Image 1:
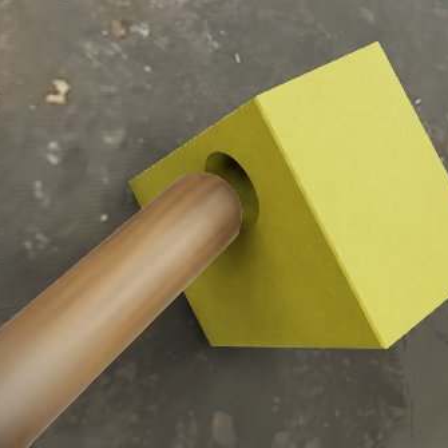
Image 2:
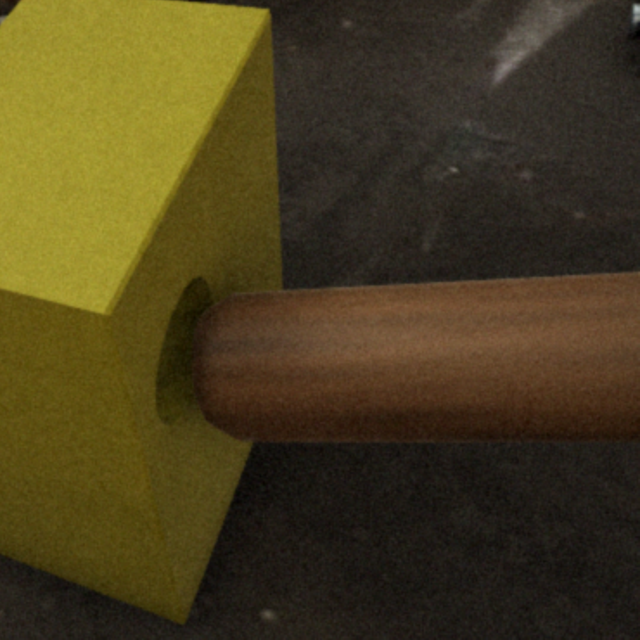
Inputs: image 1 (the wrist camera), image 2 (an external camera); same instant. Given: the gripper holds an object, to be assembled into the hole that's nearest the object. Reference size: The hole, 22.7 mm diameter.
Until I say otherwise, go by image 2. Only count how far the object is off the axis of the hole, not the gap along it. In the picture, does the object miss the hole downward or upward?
It misses downward in the picture.

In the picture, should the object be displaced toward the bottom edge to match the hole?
No

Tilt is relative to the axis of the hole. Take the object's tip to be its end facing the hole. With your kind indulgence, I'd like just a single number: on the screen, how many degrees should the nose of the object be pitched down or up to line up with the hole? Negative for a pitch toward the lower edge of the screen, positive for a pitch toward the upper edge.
+15.2°

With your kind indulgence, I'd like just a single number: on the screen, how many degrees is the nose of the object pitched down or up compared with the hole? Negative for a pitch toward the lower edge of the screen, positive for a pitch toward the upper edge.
-15.2°

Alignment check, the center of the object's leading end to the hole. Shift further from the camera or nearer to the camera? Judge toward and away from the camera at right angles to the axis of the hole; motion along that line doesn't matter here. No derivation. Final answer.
Nearer

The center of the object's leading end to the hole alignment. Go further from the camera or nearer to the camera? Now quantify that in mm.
Nearer, 3.0 mm

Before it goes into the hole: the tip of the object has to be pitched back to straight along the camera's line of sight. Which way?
Toward the lens

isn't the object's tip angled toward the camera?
no
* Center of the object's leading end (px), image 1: (216, 199)
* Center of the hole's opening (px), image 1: (230, 190)
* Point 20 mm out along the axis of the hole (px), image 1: (170, 222)
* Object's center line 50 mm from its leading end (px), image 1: (86, 317)
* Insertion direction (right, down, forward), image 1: [0.78, -0.38, 0.50]
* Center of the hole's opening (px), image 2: (185, 350)
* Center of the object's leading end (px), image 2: (208, 367)
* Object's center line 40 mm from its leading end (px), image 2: (493, 360)
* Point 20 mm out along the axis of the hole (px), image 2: (316, 384)
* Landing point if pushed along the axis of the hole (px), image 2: (188, 361)
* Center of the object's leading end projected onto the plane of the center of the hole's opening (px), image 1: (225, 194)

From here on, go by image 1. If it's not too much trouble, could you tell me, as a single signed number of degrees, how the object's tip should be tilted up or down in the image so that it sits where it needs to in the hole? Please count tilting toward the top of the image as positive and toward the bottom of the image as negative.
-10.9°

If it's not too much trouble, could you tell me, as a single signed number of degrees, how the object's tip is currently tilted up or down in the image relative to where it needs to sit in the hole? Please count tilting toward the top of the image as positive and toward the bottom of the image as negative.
+10.9°
